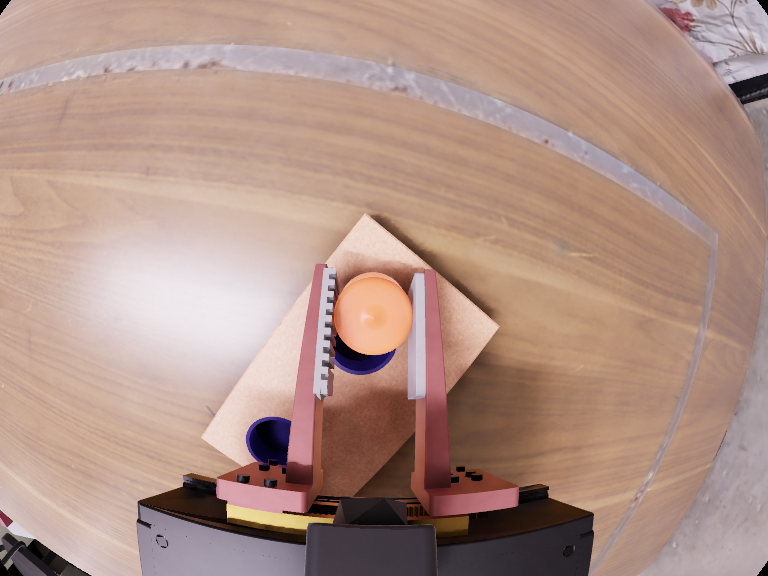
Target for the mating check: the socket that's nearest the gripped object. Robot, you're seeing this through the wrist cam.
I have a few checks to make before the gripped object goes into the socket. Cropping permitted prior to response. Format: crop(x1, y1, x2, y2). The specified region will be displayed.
crop(220, 160, 480, 420)
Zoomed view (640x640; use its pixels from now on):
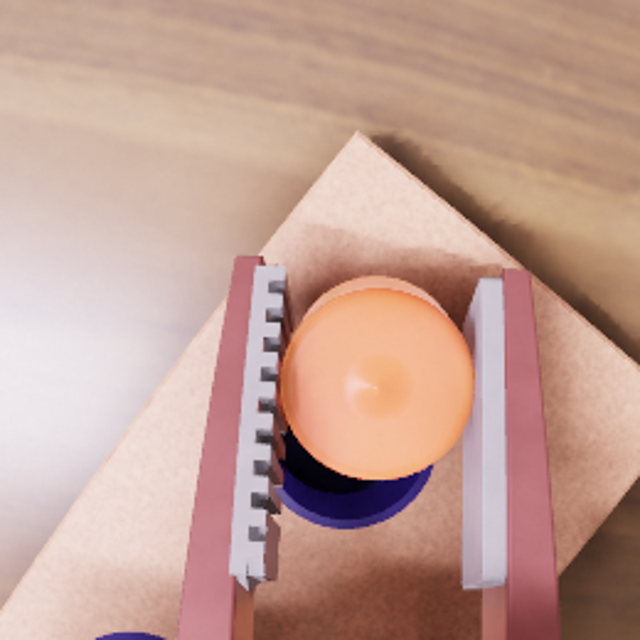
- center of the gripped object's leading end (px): (376, 359)
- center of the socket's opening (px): (348, 444)
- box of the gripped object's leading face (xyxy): [293, 276, 458, 439]
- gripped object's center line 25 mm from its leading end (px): (378, 388)
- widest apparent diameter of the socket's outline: 160 px
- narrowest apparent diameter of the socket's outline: 153 px
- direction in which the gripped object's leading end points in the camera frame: [-0.04, -0.10, 0.99]
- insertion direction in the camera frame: [-0.14, -0.09, 0.99]
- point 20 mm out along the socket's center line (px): (357, 477)
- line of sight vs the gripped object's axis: 9 degrees
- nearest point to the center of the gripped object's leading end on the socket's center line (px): (350, 451)
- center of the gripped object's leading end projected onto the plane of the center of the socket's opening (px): (373, 354)

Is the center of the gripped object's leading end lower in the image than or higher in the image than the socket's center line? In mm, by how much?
higher, 15.6 mm

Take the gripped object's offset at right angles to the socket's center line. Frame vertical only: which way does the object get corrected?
Toward the bottom

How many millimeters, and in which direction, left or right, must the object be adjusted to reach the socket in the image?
4.5 mm, left

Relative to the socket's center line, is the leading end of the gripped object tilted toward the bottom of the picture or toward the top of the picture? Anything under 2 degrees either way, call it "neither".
neither
